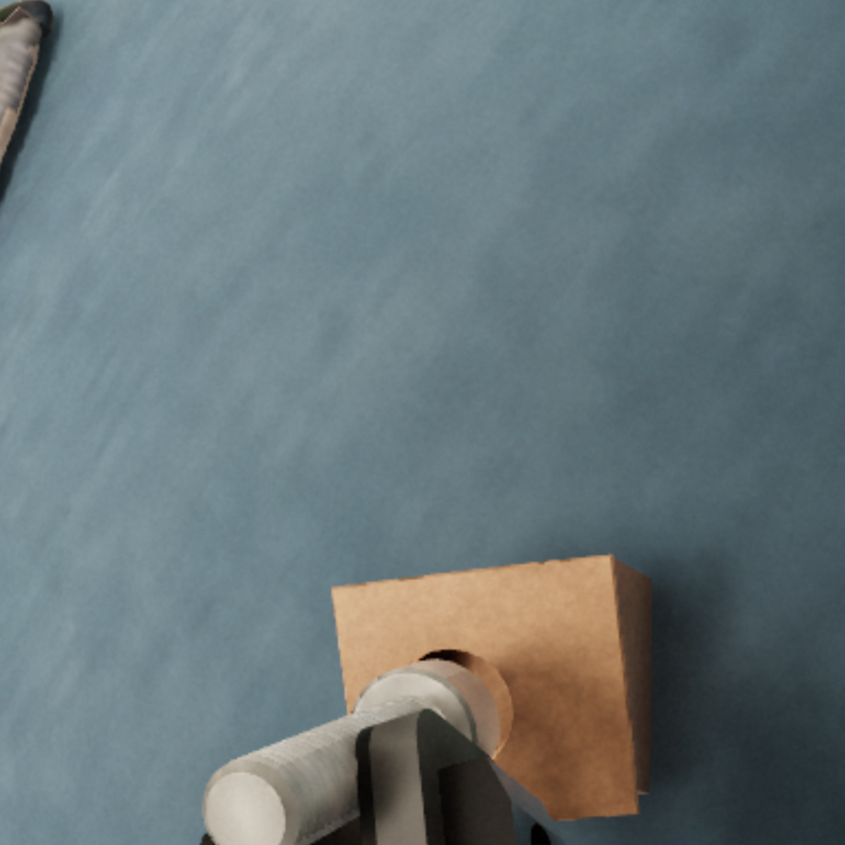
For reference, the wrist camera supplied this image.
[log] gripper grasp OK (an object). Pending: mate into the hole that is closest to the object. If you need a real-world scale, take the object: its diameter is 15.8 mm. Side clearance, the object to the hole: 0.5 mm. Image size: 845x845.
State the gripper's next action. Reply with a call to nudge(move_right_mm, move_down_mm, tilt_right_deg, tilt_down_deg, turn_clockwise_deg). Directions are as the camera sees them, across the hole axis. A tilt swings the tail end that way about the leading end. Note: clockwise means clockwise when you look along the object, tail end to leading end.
nudge(-0.5, 0.3, 13, -3, 0)
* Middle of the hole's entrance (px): (449, 712)
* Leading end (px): (440, 723)
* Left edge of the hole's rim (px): (386, 711)
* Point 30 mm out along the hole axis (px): (418, 742)
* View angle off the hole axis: 9°
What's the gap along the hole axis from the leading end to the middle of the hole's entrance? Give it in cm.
Unclear when looking along the axis: about 0.30 to 2.10 cm. A side view would settle it.
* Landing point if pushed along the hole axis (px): (453, 710)
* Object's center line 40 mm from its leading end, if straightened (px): (385, 775)
